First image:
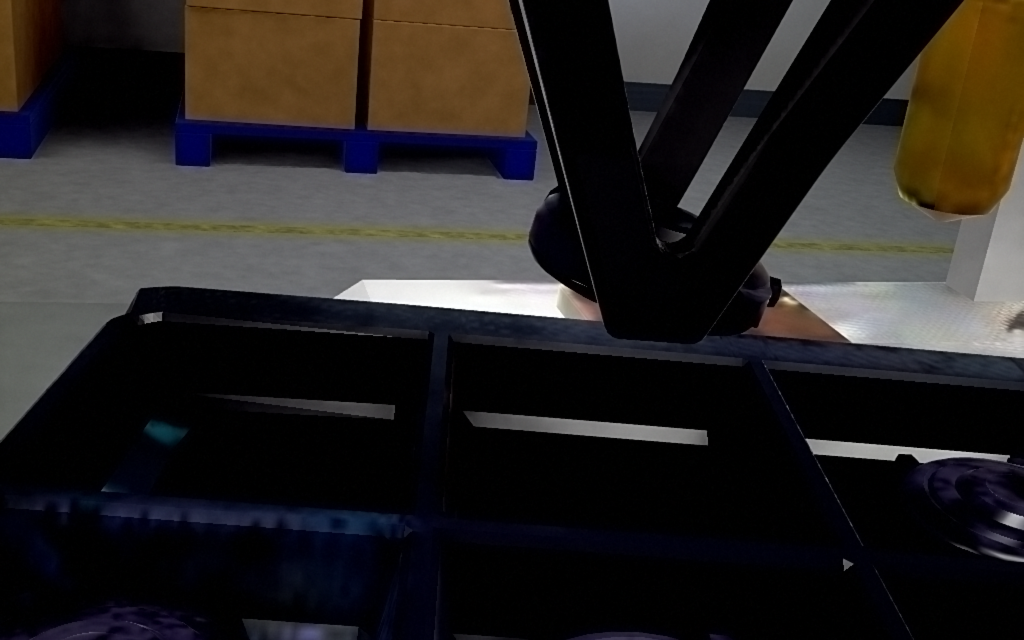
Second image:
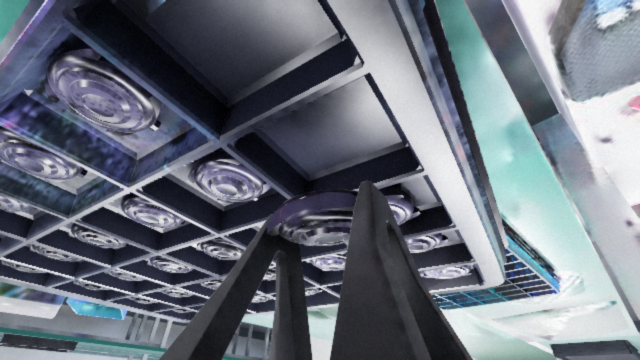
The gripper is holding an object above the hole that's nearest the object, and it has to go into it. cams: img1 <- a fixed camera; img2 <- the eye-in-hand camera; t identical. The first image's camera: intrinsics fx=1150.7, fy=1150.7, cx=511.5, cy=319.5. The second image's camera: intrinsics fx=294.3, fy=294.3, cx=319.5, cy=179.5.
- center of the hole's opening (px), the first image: [617, 424]
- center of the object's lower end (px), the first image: [639, 284]
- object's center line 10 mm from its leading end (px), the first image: [660, 228]
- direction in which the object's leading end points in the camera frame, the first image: [-0.30, 0.89, 0.34]
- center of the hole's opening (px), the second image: [328, 158]
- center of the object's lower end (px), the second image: [326, 208]
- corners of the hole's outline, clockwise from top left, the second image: [225, 145], [369, 73], [424, 171], [305, 207]
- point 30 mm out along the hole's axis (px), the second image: [326, 217]
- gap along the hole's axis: 26.1 mm
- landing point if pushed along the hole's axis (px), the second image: [328, 158]
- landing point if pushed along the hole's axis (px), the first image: [618, 425]
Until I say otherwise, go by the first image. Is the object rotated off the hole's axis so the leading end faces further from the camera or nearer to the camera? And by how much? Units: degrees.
nearer, 3 deg
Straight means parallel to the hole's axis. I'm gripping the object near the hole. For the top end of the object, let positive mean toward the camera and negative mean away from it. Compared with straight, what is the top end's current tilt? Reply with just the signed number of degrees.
-3
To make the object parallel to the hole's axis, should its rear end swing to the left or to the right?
left
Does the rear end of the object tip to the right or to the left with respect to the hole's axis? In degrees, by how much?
right, 11 deg
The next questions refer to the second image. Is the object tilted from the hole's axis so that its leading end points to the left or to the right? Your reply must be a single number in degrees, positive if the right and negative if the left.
-7
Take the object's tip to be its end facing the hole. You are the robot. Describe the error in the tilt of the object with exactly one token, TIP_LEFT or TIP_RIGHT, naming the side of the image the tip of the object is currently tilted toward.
TIP_LEFT
